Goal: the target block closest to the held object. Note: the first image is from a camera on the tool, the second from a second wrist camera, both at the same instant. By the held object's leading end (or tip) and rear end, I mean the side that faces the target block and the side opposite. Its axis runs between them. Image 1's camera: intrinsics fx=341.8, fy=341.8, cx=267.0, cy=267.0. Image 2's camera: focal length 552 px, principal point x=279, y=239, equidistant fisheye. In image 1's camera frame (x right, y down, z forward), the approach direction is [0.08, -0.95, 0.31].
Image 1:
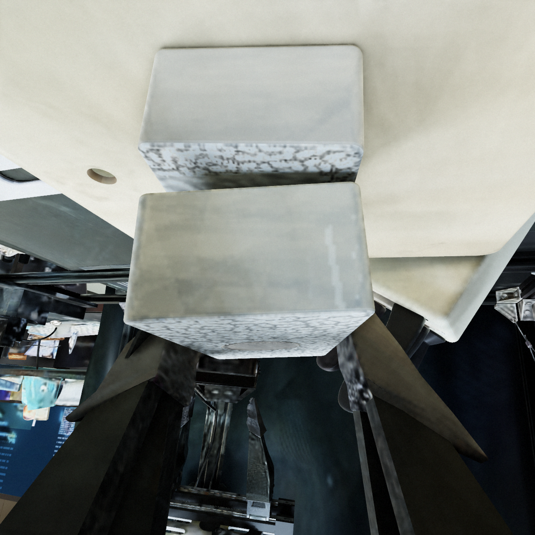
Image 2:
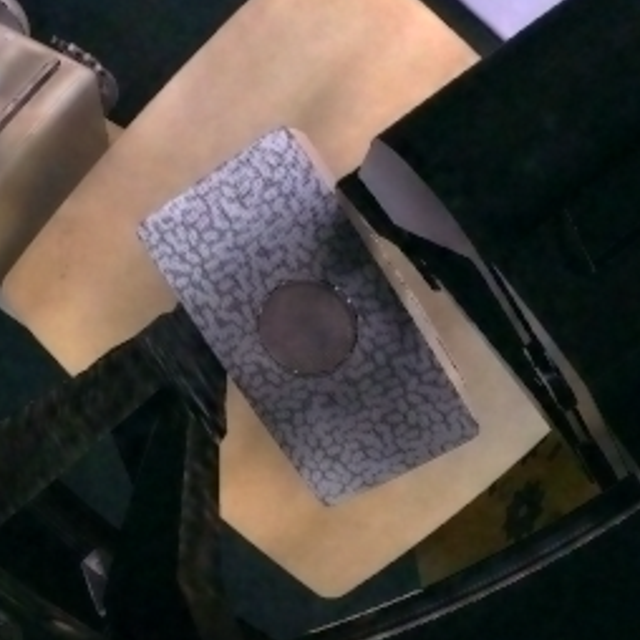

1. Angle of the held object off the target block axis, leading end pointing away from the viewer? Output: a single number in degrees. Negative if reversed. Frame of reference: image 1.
1
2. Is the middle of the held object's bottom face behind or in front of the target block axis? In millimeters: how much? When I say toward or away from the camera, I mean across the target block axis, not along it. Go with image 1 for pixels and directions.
Behind, 3.0 mm
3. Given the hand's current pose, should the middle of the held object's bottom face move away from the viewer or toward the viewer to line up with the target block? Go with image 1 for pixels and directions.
Toward
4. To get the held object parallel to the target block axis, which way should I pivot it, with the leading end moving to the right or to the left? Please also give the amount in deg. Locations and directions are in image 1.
Right, 6°
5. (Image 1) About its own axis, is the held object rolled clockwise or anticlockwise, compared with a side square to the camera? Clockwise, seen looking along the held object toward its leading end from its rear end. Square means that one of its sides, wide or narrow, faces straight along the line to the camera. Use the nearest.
Anticlockwise
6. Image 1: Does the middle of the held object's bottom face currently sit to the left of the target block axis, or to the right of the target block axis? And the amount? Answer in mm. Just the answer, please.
Right, 0.1 mm
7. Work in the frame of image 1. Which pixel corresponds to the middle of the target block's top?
x=263, y=237
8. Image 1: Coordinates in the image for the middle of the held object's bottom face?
x=262, y=261
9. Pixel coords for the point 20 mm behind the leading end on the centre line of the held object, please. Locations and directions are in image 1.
x=264, y=341
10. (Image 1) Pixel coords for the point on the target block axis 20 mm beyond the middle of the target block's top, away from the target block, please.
x=256, y=316
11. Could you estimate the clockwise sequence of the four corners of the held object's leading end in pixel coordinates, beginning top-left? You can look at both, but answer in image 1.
x=134, y=192, x=362, y=179, x=321, y=294, x=218, y=298
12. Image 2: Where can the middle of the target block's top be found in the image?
x=328, y=312
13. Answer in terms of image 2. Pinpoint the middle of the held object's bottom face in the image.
x=321, y=305
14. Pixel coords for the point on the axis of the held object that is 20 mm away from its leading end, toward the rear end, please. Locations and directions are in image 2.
x=308, y=334
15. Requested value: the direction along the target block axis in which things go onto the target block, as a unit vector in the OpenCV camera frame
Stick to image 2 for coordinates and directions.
[0.11, -0.09, 0.99]
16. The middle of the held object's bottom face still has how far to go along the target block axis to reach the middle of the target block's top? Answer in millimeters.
5.4 mm
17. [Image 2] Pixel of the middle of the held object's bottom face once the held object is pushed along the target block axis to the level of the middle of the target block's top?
x=321, y=301
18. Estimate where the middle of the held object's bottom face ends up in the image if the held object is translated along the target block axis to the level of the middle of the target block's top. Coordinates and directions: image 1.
x=264, y=242
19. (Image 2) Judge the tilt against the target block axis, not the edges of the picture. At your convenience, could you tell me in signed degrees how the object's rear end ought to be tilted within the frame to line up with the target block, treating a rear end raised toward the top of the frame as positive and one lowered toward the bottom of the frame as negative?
+4°
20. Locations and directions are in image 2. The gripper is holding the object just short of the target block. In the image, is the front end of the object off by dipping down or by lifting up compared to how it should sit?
up
